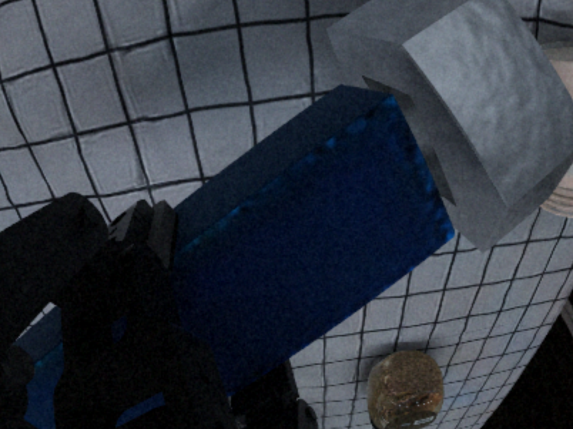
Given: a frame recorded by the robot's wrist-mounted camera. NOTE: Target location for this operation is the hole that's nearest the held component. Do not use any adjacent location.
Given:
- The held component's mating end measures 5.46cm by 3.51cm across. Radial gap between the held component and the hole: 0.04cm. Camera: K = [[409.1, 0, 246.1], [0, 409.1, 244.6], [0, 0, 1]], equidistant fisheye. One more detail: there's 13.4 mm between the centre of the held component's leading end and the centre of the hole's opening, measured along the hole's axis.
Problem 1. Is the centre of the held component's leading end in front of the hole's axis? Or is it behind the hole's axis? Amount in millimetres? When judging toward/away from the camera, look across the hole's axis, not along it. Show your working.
Leading end at (402, 156), hole at (411, 141)
Gap along the axis ≈ 13.4 mm
Pushed straight in, it lands at (432, 134)
Its miss has a component of 20.6 px toward the viewer
Scale that way ≈ 0.82 px/mm
Offset = 20.6 / 0.82 = 25.1 mm
Answer: 25.1 mm in front
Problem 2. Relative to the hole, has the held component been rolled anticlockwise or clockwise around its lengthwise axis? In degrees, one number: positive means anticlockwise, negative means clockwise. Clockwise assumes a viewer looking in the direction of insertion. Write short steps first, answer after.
Across its leading end, its midline runs from (365, 87) to (431, 216)
Matched to the hole, that would run from (370, 88) to (426, 213)
So it's rolled about 7° anticlockwise
Answer: +7
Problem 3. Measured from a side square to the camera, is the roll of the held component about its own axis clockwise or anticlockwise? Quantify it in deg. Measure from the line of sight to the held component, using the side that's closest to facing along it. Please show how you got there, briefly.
Across its leading end, its midline runs from (365, 87) to (431, 216)
Square to the camera, that would run from (351, 92) to (449, 223)
So it's rolled about 30° clockwise
Answer: 30° clockwise
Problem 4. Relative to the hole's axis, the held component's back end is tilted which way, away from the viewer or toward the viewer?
Toward
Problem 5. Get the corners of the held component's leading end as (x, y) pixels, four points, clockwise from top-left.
(341, 83), (394, 91), (459, 235), (406, 200)
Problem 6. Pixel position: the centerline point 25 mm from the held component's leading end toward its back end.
(343, 201)
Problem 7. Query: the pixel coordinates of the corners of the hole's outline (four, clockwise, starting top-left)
(361, 74), (410, 95), (457, 209), (412, 173)
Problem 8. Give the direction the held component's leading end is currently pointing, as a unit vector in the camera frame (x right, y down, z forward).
[0.80, -0.59, -0.11]
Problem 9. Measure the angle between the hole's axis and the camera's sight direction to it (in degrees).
73
